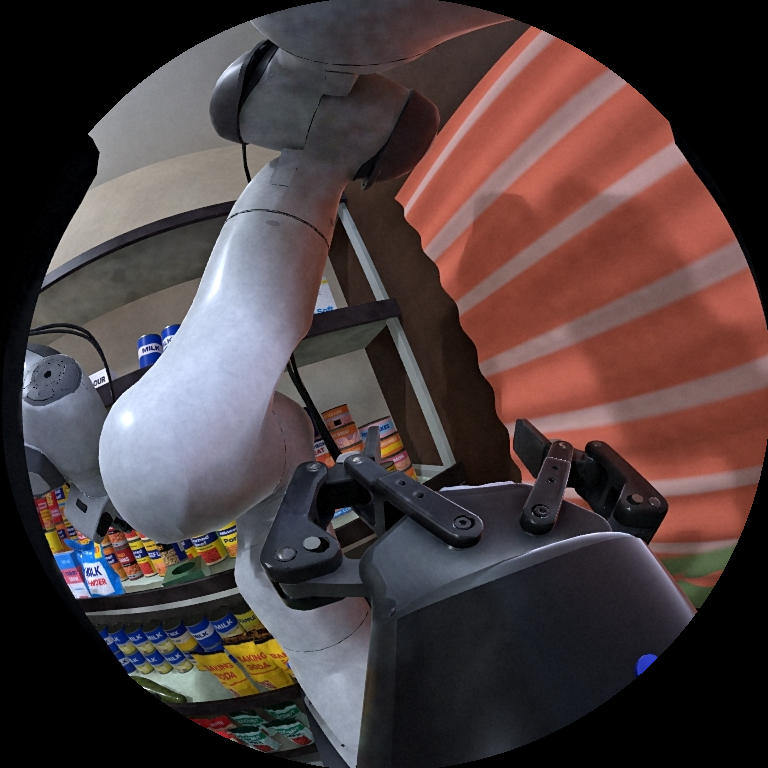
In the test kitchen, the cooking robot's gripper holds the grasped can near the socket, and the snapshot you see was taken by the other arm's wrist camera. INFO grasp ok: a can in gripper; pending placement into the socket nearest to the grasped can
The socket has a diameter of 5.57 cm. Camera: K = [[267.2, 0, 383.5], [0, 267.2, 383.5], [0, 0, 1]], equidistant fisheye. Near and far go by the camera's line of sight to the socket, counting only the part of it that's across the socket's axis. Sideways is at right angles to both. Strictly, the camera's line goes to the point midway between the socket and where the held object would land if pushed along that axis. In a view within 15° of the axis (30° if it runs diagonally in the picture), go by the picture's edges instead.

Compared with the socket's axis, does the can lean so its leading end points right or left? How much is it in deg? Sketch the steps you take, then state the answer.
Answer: Leading end at [177, 562]
30 mm back along its center line: [170, 547]
If it were straight, that would be at [170, 548]
The difference has a component of 0.5 px right
At about 0.47 px/mm, that's 0.5 / 0.47 = 1.1 mm
Its top leans asin(1.1 / 30) = 2° that way, so its leading end points left
Answer: left, 2°

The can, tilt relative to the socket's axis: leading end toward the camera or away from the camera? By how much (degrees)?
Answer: toward, 7°

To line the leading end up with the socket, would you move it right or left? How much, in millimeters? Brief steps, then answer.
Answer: Leading end at [177, 562], socket at [183, 568]
Gap along the axis ≈ 15.1 mm
Pushed straight in, it lands at [181, 569]
Its miss has a component of 2.3 px left
Scale that way ≈ 0.47 px/mm
Offset = 2.3 / 0.47 = 4.9 mm
Answer: right, 4.9 mm
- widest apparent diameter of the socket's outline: 26 px
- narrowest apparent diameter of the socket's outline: 8 px
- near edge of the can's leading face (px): [178, 563]
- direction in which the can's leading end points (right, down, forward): [0.45, 0.88, -0.17]
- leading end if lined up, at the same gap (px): [179, 561]
